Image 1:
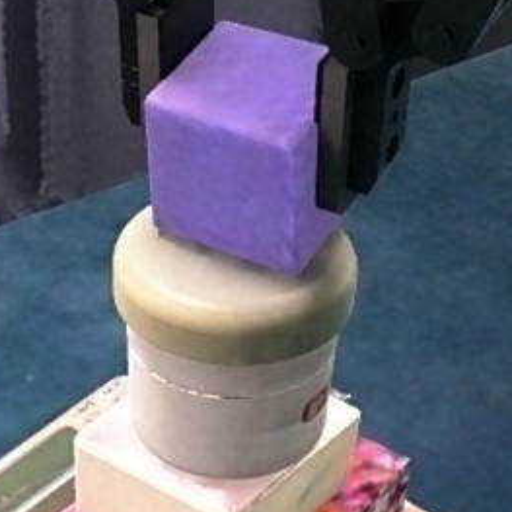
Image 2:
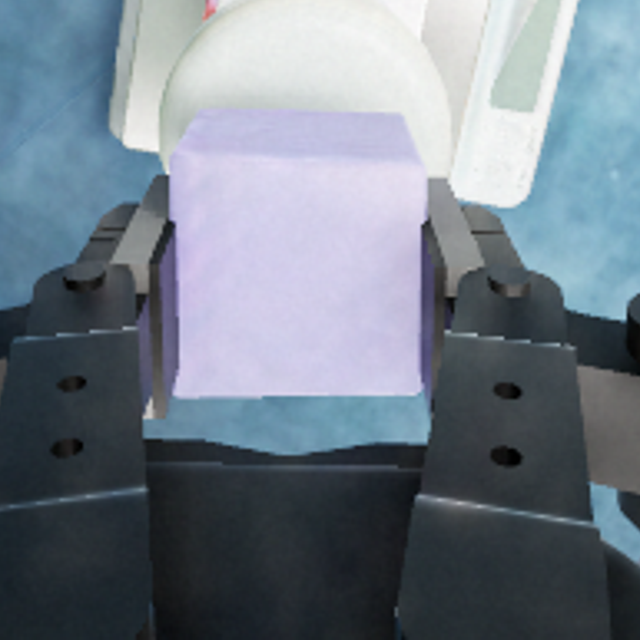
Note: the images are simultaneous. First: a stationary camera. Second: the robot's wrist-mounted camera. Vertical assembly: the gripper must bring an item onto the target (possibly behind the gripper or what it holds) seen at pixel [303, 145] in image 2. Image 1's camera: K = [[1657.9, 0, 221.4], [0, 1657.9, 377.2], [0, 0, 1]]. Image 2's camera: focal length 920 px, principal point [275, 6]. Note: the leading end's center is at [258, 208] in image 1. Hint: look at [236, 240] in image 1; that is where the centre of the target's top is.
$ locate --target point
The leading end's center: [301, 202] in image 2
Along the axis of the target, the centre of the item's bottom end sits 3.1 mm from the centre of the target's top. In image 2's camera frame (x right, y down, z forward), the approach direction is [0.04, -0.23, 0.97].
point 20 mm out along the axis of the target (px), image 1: [240, 163]
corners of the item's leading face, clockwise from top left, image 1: [220, 144], [367, 186], [300, 279], [147, 231]
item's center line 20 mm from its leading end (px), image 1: [257, 137]
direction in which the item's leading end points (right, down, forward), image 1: [0.02, 0.71, 0.70]
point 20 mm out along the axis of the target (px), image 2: [302, 192]
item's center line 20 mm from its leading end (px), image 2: [300, 242]
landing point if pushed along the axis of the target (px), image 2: [301, 195]
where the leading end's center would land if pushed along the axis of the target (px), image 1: [257, 220]
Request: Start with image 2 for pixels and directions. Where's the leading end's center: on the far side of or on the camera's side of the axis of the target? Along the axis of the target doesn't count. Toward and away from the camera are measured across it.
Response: far side
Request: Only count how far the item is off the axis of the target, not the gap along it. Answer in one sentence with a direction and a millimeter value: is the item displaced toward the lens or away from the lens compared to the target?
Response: It is displaced 10 mm away from the lens.
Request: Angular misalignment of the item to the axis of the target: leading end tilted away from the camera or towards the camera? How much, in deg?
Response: 7° away
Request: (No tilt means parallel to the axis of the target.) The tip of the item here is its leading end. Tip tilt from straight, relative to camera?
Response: 7° away from the camera.
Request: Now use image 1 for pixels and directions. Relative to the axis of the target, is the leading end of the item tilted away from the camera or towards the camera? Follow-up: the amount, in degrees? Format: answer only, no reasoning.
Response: 7° away
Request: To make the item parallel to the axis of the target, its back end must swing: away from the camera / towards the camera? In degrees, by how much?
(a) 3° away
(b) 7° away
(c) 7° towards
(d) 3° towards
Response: b
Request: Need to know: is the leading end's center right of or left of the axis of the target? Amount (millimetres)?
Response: 5 mm right
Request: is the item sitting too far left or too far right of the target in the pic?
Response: too far right
